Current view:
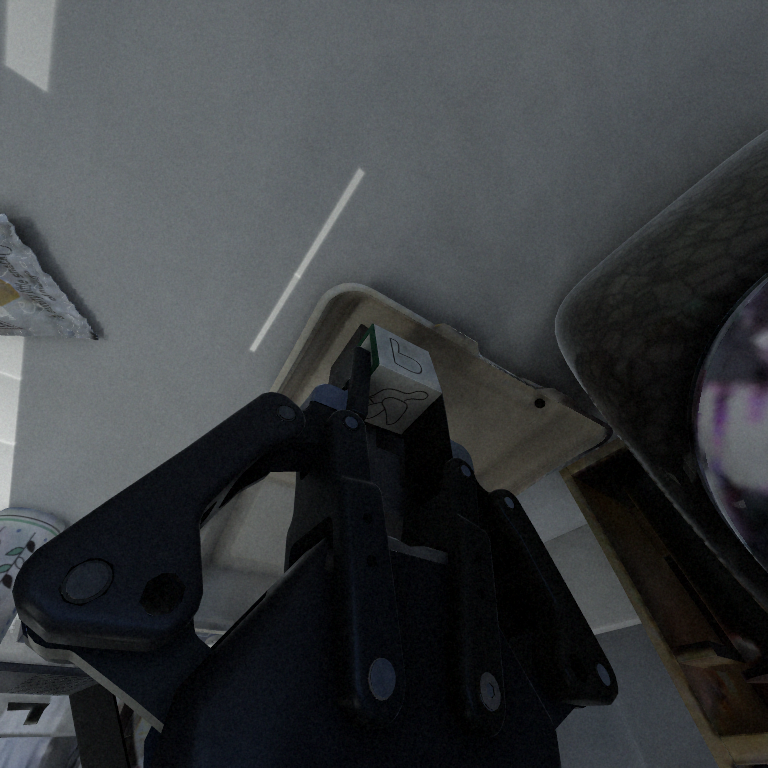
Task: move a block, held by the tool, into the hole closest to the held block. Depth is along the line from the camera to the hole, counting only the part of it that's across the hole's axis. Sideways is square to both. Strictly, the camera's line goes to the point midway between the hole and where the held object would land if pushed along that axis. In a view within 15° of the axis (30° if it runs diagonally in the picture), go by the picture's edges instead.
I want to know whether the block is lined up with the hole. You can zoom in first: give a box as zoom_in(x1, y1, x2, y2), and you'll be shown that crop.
zoom_in(220, 250, 500, 530)
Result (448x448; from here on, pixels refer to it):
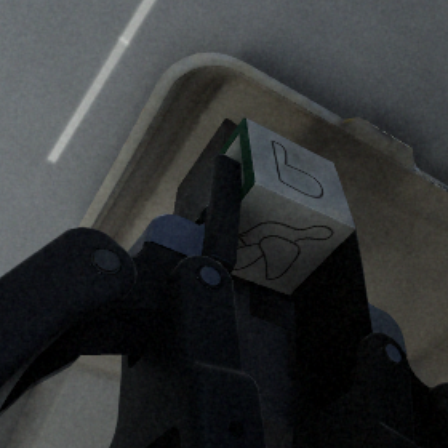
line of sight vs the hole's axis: 54.3°
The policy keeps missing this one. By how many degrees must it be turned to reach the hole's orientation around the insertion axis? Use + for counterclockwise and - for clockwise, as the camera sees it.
-3.4°
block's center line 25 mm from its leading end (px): [288, 182]
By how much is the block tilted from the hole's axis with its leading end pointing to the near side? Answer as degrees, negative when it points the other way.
0.6
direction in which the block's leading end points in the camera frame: [-0.54, 0.67, 0.52]
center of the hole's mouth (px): [294, 293]
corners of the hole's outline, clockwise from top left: [248, 237], [331, 276], [344, 352], [248, 314]
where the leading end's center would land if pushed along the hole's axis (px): [233, 249]
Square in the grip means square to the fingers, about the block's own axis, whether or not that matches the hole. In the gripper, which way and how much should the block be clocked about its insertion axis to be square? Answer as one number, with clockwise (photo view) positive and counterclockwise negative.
4.4°
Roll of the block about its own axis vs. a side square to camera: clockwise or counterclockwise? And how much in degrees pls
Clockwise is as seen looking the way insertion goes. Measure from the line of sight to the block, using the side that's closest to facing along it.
counterclockwise, 28.4°
